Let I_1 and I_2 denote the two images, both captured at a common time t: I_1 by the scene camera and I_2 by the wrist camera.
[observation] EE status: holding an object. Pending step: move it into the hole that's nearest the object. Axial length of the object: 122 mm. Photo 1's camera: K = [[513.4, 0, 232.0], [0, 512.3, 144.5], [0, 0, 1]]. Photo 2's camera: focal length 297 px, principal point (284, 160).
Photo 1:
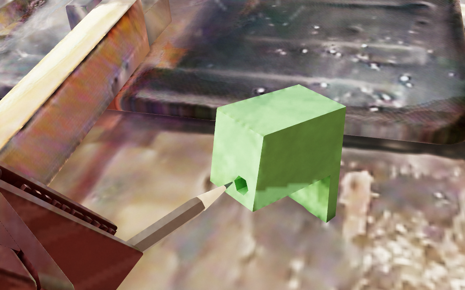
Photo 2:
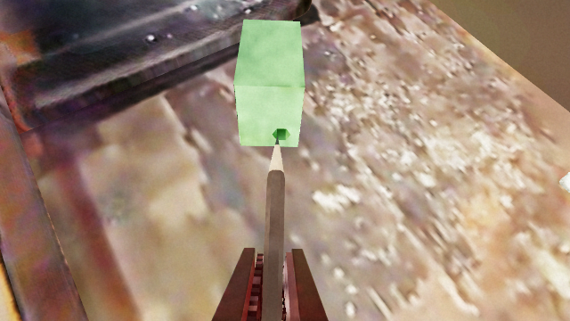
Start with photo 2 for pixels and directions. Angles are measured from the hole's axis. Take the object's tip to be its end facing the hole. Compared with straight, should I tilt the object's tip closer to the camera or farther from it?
Farther from the camera.
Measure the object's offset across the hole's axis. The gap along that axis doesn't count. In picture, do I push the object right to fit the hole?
Yes
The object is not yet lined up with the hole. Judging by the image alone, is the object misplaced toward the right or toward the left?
Toward the left
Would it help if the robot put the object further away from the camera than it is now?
Yes
